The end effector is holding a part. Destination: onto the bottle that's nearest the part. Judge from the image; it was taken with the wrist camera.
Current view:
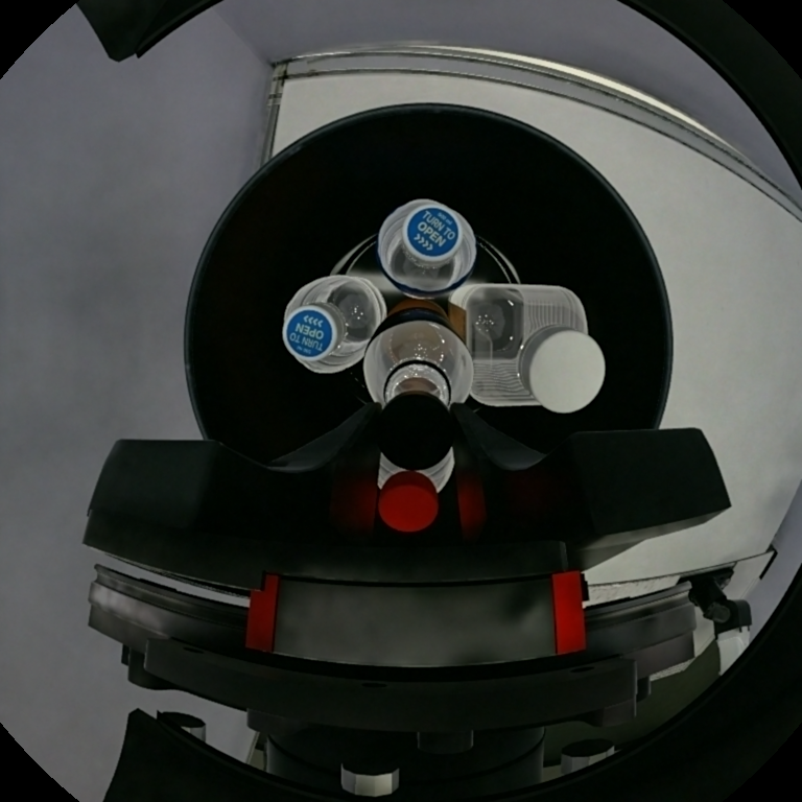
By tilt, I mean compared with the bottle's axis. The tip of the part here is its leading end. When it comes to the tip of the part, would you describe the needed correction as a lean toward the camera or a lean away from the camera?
Toward
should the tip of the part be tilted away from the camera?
no
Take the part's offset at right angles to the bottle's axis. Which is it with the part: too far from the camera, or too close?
Too far from the camera, 7.5 mm.
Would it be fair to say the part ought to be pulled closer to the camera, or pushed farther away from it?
pulled
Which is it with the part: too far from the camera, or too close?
Too far from the camera, 7.5 mm.
